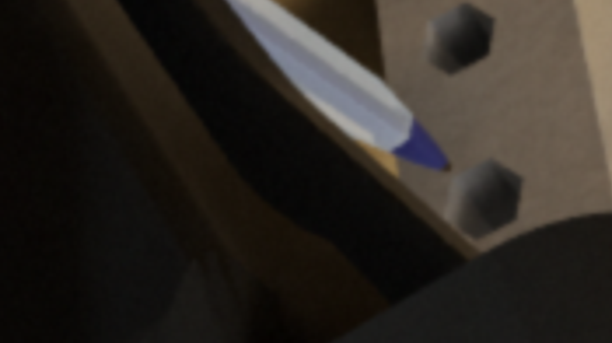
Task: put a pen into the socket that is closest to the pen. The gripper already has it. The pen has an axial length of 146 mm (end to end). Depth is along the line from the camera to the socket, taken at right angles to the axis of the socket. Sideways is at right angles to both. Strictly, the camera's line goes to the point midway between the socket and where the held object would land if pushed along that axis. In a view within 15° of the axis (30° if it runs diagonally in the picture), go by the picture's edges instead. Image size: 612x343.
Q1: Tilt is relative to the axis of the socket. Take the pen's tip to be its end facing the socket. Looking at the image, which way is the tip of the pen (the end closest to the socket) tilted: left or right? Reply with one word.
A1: right

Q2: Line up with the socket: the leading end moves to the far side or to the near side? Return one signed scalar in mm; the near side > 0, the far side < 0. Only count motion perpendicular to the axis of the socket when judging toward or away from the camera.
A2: -4

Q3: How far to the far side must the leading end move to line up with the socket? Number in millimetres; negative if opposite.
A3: 4

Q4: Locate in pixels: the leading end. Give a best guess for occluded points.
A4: (449, 168)

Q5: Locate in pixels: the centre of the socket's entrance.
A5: (483, 198)

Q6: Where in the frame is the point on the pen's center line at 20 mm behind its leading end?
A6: (359, 105)

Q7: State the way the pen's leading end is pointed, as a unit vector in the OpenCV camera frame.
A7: [0.53, 0.41, 0.74]

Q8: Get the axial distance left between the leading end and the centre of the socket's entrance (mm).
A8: 15 mm

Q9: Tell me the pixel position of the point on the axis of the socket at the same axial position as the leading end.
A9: (438, 142)

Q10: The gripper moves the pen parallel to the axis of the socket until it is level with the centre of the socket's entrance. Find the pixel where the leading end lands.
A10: (494, 223)
